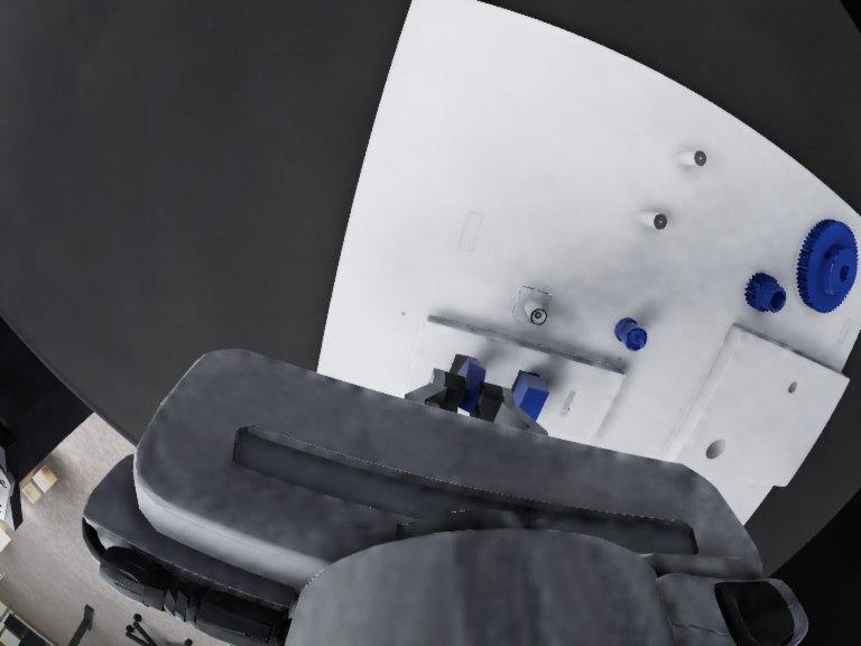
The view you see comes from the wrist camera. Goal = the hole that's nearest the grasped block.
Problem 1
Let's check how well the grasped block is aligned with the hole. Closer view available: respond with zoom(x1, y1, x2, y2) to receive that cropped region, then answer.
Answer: zoom(410, 290, 530, 410)
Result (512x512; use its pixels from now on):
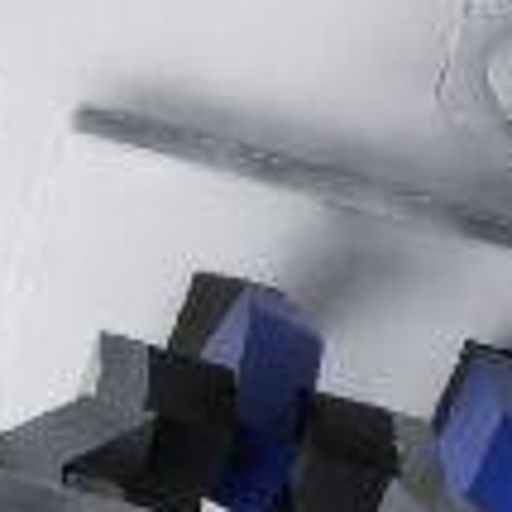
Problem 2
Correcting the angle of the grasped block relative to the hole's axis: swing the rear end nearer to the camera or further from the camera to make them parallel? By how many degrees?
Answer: 0°
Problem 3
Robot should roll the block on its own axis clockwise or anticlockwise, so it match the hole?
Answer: anticlockwise
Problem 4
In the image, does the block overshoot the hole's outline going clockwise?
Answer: Yes.
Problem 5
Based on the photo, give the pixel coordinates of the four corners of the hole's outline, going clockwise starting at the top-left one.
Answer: (204, 284), (271, 301), (220, 441), (155, 425)
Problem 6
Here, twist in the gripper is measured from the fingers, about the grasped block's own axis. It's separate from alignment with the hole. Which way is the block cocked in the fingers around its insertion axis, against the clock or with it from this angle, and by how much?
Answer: With the clock, 13°
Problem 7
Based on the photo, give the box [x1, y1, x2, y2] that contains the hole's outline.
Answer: [155, 284, 271, 441]
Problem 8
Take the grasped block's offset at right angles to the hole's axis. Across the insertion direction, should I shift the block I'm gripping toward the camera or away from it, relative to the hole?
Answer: I should shift it away from the camera.
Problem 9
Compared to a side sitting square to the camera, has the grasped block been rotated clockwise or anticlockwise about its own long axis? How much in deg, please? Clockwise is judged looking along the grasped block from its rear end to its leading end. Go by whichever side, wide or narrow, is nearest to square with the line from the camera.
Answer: Clockwise, 36°
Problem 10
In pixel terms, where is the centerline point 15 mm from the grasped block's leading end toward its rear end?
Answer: (238, 415)
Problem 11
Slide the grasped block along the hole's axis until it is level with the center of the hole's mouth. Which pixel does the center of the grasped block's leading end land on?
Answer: (230, 328)
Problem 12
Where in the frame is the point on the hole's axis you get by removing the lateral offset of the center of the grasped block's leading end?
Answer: (215, 391)
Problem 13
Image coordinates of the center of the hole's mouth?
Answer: (212, 364)
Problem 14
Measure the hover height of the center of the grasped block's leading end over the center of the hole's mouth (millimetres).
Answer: 7 mm
